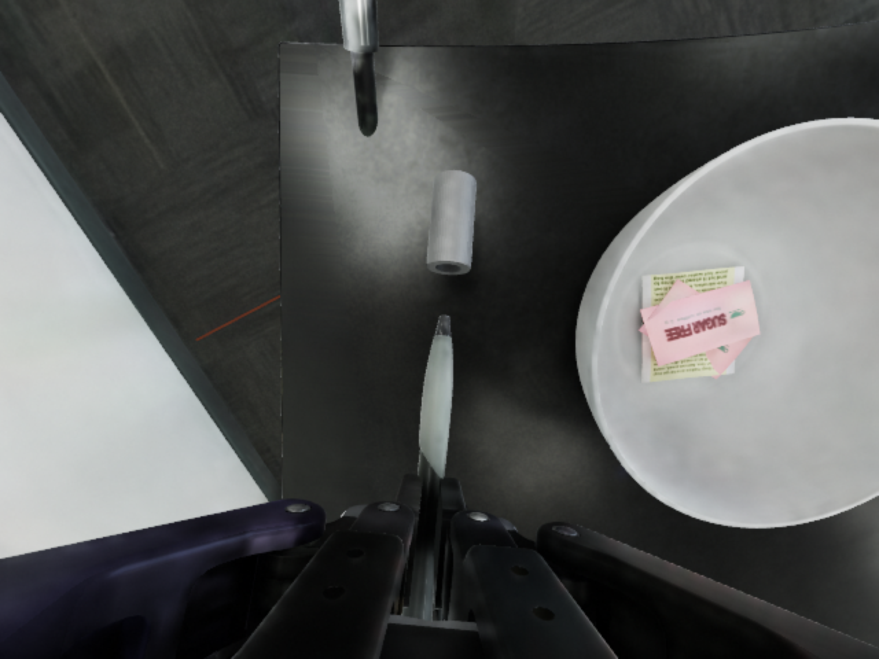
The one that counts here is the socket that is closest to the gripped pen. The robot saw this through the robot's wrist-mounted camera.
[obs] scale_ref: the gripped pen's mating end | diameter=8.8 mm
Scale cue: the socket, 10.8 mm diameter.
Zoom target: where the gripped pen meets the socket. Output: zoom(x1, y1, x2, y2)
zoom(330, 210, 550, 430)
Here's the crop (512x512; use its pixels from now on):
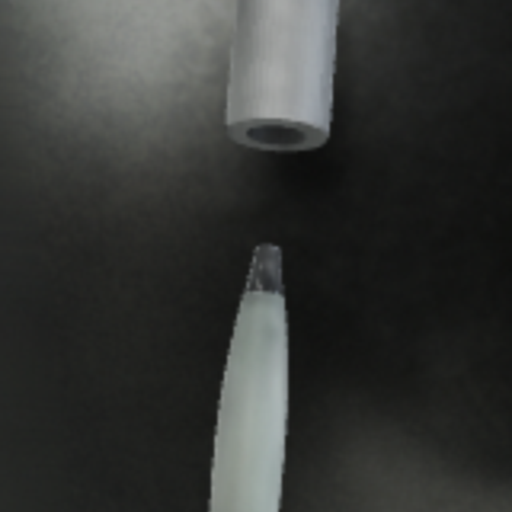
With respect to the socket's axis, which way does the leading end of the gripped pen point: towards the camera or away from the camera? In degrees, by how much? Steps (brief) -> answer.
If it were straight, the gripped pen would be seen about 80° from end-on
It's seen about 74° from end-on
Its rear end leans 80 - 74 = 6° towards the camera, so its leading end points away from the camera
Final answer: 6° away
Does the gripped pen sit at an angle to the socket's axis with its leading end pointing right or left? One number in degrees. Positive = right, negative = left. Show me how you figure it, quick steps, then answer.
Leading end at (268,247)
30 mm back along its center line: (251,430)
If it were straight, that would be at (254,430)
The difference has a component of 3.3 px left
At about 6.3 px/mm, that's 3.3 / 6.3 = 0.5 mm
Its rear end leans asin(0.5 / 30) = 1° that way, so its leading end points right
Final answer: 1
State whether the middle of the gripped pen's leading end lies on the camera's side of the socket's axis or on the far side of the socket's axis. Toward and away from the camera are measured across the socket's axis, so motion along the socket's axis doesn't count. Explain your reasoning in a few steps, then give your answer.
Leading end at (268,247), socket at (276,135)
Gap along the axis ≈ 21.1 mm
Pushed straight in, it lands at (277,125)
Its miss has a component of 10.6 px towards the camera
Scale that way ≈ 1.87 px/mm
Offset = 10.6 / 1.87 = 5.7 mm
Final answer: Camera's side
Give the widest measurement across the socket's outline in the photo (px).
61
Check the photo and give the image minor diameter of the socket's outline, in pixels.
19
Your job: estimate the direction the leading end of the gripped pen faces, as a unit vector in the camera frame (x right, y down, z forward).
[0.09, -0.97, 0.24]
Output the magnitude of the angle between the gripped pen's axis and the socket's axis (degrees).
6
